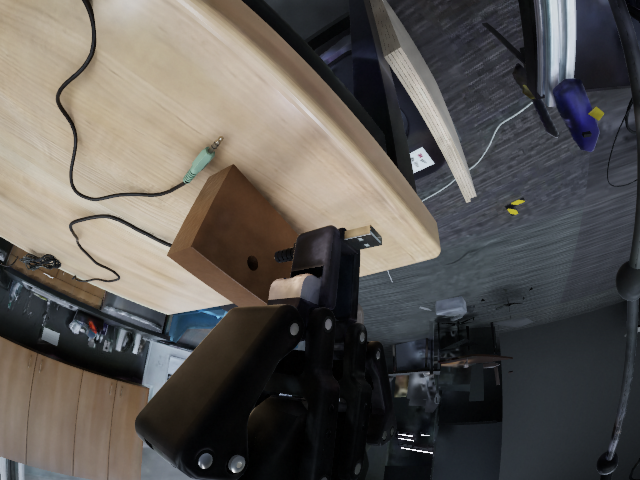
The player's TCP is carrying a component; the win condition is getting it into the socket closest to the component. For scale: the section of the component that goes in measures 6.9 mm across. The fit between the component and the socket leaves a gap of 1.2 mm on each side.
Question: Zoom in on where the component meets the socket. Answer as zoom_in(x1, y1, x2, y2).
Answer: zoom_in(240, 200, 340, 300)
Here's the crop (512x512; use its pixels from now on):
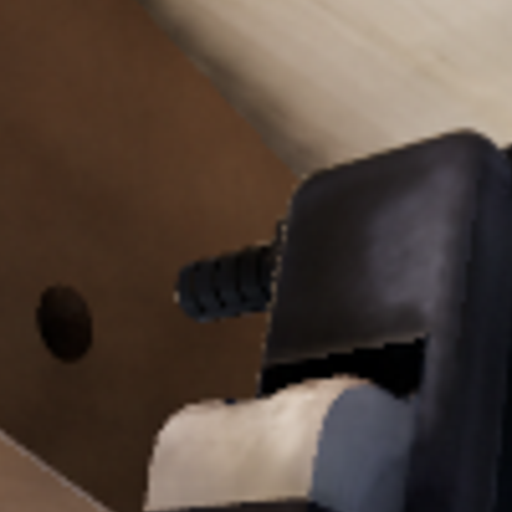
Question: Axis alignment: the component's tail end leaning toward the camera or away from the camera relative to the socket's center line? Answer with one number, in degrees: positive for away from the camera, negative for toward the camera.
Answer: -4
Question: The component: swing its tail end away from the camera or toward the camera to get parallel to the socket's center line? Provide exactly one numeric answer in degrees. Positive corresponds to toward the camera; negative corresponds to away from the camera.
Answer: -4
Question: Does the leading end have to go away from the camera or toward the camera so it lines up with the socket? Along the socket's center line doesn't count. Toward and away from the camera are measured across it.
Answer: Away
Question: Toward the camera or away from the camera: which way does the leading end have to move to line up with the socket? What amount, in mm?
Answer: 3.0 mm away
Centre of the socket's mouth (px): (65,323)
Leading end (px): (194,292)
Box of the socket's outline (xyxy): [37, 283, 92, 362]
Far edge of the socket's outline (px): (91,317)
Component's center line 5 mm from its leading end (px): (229,285)
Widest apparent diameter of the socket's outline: 80 px
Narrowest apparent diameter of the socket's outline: 53 px
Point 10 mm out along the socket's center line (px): (130,308)
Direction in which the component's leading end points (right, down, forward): [-0.82, 0.20, 0.54]
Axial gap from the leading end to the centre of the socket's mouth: 21.5 mm
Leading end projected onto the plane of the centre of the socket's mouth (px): (47,325)
